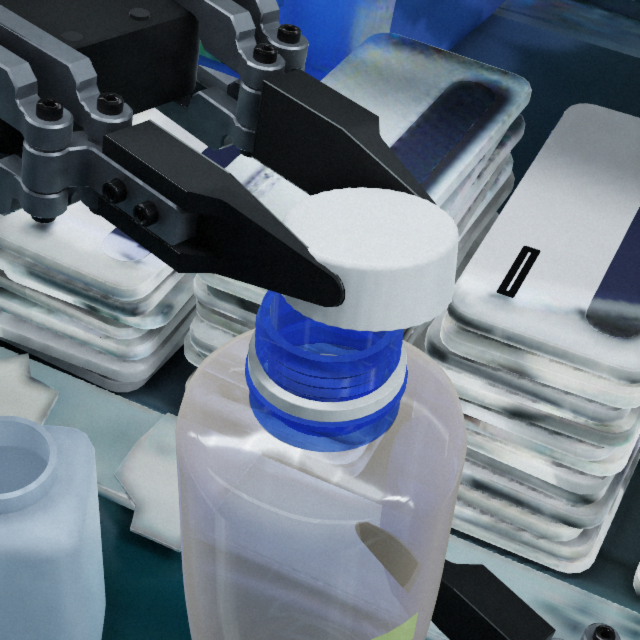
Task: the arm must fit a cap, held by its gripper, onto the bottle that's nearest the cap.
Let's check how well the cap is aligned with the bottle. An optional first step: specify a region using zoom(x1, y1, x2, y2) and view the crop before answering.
zoom(240, 150, 560, 470)
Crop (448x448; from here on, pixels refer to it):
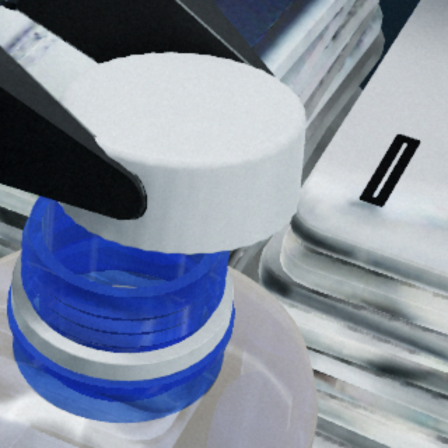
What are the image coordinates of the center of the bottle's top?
(127, 227)
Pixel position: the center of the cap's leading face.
(176, 192)
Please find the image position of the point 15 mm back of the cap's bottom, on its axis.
(182, 103)
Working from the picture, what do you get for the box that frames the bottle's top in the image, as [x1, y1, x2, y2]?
[30, 163, 225, 294]
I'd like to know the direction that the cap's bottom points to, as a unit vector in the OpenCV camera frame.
[-0.04, 0.86, 0.51]
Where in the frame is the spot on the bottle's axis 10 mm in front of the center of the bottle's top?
(131, 177)
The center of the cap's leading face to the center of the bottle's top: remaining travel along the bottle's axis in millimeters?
5.9 mm
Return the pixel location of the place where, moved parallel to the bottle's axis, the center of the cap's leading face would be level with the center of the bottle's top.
(173, 221)
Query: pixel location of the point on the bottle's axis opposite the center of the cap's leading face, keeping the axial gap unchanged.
(129, 198)
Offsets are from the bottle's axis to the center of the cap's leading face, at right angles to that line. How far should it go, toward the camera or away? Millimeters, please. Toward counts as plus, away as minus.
+2.3 mm
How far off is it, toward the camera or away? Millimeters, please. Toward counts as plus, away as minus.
-2.3 mm
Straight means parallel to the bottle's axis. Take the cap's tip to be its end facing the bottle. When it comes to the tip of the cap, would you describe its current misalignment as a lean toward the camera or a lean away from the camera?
Toward
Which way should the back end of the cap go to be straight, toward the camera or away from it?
Toward the camera, by 12°.
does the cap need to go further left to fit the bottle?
yes
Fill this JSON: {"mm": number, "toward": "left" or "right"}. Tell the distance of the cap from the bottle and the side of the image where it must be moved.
{"mm": 7.0, "toward": "left"}
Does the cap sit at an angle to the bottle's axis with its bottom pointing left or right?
Right
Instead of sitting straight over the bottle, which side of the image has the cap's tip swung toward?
Right
